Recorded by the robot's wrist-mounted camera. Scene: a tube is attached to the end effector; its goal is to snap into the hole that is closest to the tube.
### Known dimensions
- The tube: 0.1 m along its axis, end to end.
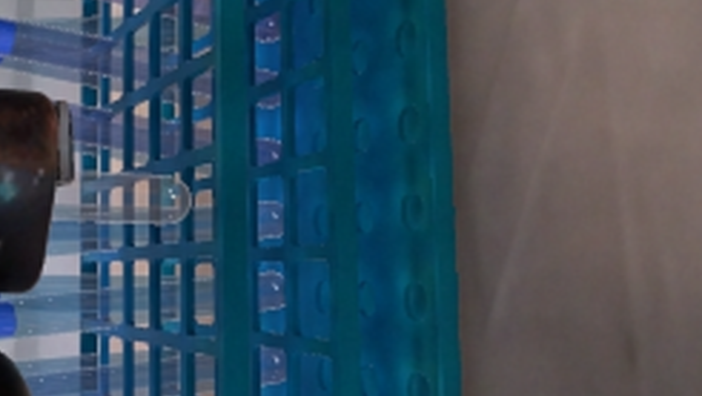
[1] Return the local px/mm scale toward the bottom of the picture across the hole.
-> 4.2

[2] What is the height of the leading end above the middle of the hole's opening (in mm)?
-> 1.6

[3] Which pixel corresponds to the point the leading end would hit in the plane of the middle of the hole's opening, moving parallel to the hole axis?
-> (194, 201)

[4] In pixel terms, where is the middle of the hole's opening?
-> (199, 202)

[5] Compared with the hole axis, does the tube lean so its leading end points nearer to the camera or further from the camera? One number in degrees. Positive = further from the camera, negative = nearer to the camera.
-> 3

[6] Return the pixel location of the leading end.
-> (188, 201)

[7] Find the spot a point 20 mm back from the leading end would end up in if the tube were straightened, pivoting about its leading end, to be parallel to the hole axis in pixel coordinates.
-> (110, 198)

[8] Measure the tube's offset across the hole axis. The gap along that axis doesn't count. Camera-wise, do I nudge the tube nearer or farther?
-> nearer

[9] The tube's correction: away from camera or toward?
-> Toward the camera.
